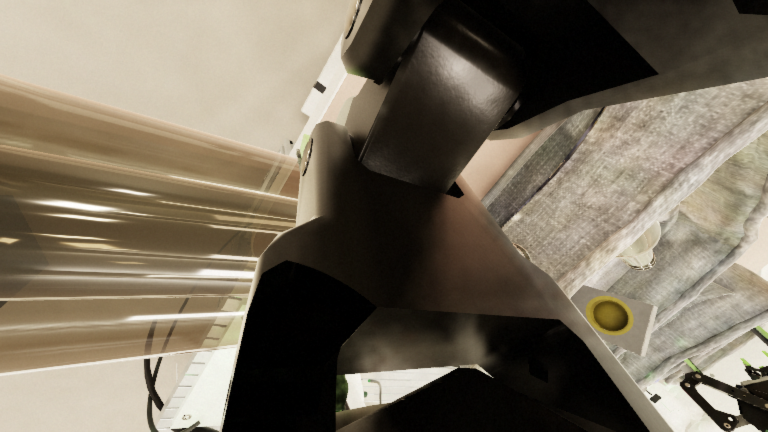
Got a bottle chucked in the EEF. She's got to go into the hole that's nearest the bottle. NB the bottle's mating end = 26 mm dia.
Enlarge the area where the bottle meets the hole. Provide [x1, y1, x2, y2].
[420, 150, 650, 380]
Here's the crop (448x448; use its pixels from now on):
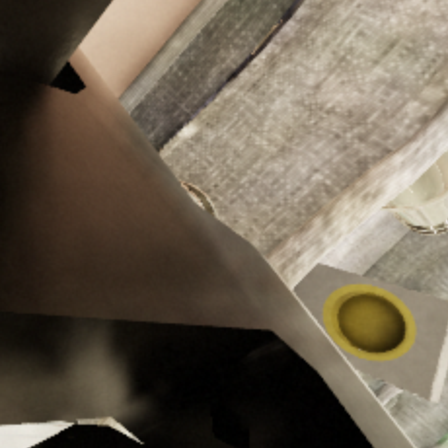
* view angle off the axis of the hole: 14°
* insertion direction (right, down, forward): [0.78, 0.32, 0.53]
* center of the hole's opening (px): (366, 321)
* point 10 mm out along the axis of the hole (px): (359, 318)
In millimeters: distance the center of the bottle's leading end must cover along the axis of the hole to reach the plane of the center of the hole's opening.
Hard to tell from nearly end-on: about 160 to 195 mm. A side view would help.
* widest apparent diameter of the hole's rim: 78 px
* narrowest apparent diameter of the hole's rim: 58 px
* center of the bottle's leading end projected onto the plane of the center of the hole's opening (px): (372, 307)
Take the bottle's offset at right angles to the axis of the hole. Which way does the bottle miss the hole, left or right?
right
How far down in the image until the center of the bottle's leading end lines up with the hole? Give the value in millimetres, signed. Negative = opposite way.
5.7
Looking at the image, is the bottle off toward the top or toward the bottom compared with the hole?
It's off toward the top of the image.
